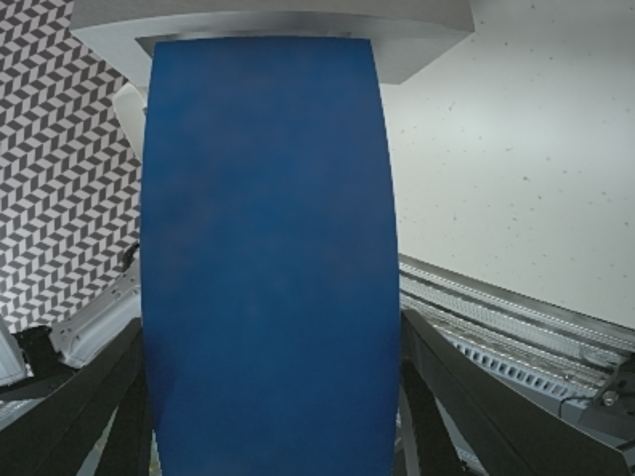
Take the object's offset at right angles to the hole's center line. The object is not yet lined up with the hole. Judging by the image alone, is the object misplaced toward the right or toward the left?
Toward the right
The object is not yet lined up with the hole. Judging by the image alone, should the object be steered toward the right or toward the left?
Toward the left
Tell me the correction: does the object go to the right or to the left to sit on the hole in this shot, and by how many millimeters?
To the left, 7.3 millimeters
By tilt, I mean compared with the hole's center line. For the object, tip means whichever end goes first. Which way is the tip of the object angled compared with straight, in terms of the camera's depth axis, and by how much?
Away from the camera, 11.4°
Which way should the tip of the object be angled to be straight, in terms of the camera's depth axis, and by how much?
Toward the camera, 11.4°
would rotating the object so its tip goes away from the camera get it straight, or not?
no
